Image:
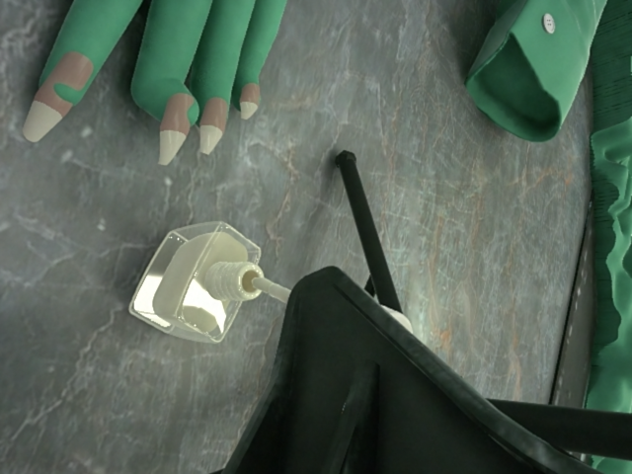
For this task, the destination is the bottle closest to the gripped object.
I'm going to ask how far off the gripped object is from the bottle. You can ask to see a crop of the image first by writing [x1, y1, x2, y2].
[220, 230, 320, 330]
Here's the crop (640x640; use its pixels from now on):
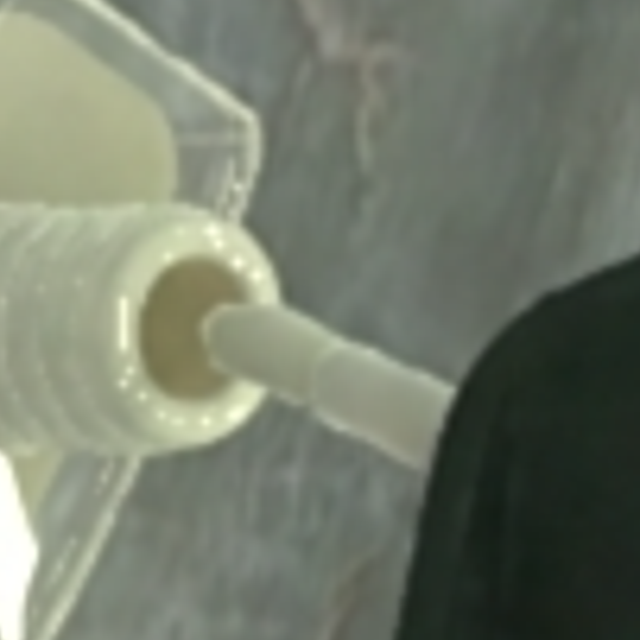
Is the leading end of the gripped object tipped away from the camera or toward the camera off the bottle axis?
away
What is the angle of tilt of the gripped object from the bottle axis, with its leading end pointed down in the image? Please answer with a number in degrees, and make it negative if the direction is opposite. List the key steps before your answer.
Leading end at (223, 323)
10 mm back along its center line: (340, 381)
If it were straight, that would be at (371, 321)
The difference has a component of 59.1 px down in the image
At about 22.75 px/mm, that's 59.1 / 22.75 = 2.6 mm
Its tail end leans asin(2.6 / 10) = 15° that way, so its leading end points up in the image
So: -15
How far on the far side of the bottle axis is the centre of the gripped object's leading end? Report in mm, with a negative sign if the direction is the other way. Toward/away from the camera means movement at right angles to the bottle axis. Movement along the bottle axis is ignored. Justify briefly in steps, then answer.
Leading end at (223, 323), bottle at (197, 329)
Gap along the axis ≈ 2.3 mm
Pushed straight in, it lands at (190, 324)
Its miss has a component of 7.3 px toward the camera
Scale that way ≈ 16.53 px/mm
Offset = 7.3 / 16.53 = 0.4 mm
So: -0.4
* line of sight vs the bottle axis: 40 degrees
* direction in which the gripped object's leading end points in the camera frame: [-0.59, -0.20, 0.78]
